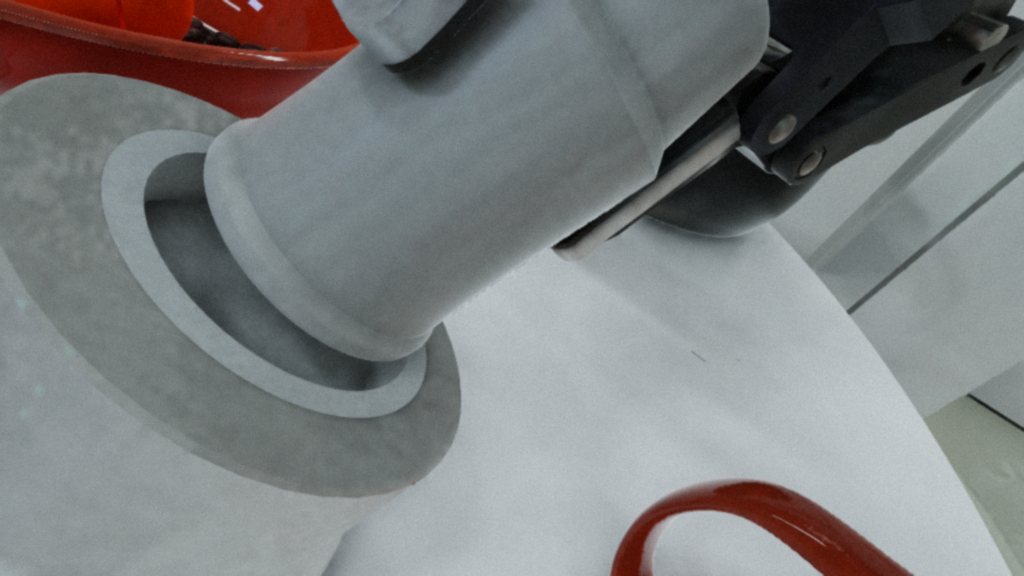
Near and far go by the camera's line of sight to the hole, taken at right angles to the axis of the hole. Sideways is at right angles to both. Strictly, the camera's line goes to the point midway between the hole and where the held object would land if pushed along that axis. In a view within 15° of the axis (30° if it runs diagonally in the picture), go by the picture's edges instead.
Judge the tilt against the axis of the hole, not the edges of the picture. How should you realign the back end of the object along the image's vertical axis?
Tilt it up
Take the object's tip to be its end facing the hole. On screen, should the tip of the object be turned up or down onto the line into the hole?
down
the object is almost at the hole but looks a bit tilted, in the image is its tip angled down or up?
its tip is angled up.
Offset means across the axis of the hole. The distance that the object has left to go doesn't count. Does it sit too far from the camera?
Yes.
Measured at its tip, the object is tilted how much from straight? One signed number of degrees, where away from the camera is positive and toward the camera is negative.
+4°
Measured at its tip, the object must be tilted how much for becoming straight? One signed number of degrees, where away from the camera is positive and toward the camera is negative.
-4°
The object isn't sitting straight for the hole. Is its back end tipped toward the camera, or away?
Toward
